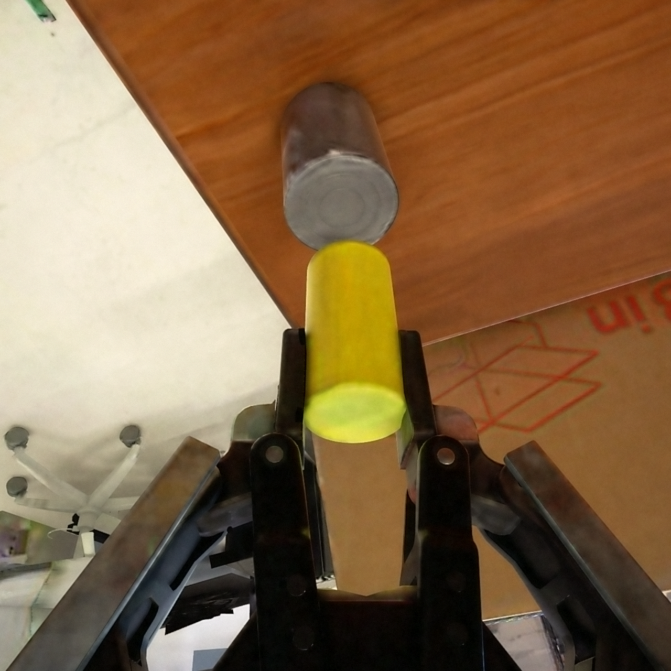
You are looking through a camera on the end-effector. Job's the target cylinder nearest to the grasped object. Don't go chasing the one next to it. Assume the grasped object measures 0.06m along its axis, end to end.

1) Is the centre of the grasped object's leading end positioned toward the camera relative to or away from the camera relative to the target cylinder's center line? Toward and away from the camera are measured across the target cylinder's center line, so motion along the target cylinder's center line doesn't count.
Away
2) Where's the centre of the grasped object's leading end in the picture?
[348, 271]
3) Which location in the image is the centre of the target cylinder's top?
[342, 209]
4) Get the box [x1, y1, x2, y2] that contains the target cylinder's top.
[283, 155, 399, 254]
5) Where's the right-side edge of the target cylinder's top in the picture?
[399, 198]
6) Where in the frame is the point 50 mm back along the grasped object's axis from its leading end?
[353, 387]
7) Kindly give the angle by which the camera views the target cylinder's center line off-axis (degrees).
35°
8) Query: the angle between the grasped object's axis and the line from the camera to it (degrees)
42°
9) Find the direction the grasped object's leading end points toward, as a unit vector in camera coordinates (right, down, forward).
[-0.01, -0.76, 0.65]
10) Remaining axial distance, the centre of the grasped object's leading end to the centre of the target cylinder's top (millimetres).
22.5 mm
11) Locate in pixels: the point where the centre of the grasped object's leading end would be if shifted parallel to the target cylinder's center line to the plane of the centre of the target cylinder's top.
[342, 233]
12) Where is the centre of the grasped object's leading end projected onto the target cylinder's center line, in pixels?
[349, 247]
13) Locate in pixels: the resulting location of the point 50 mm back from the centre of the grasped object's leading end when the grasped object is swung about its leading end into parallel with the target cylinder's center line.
[367, 385]
